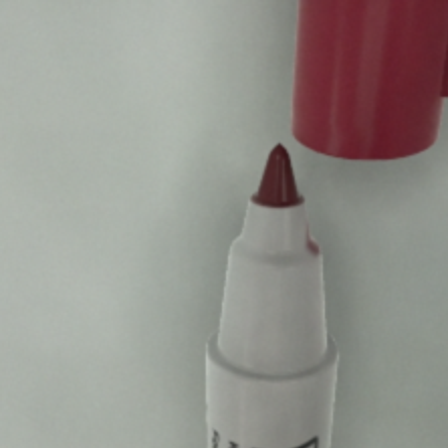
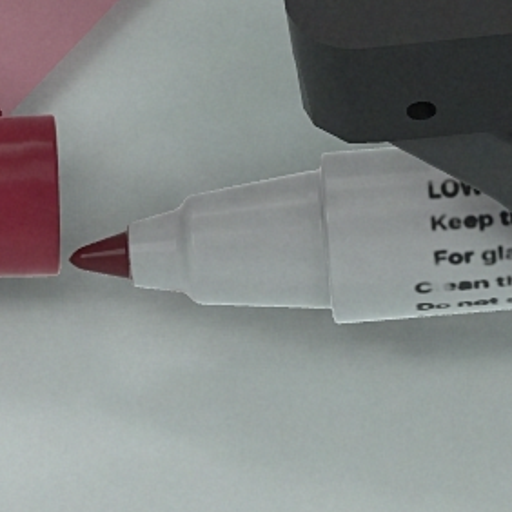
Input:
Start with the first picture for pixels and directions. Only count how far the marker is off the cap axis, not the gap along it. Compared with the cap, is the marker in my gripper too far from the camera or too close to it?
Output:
It's too close to the camera.
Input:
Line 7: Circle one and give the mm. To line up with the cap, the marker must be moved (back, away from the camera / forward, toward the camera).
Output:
Back, away from the camera, 2.1 mm
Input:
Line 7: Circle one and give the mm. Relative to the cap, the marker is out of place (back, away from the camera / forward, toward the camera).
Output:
Forward, toward the camera, 2.1 mm
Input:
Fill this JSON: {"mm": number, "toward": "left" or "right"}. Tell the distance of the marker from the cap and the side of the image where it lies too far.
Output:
{"mm": 8.8, "toward": "left"}
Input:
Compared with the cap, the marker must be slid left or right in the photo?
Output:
Right
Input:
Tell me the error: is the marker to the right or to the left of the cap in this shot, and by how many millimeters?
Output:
To the left, 8.8 millimeters
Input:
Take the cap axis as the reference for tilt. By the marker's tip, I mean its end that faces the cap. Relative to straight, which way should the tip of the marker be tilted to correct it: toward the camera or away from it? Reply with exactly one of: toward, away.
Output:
toward
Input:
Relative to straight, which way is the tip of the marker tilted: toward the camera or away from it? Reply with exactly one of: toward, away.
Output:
away
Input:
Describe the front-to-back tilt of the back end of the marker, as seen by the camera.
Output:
Leaning toward the camera
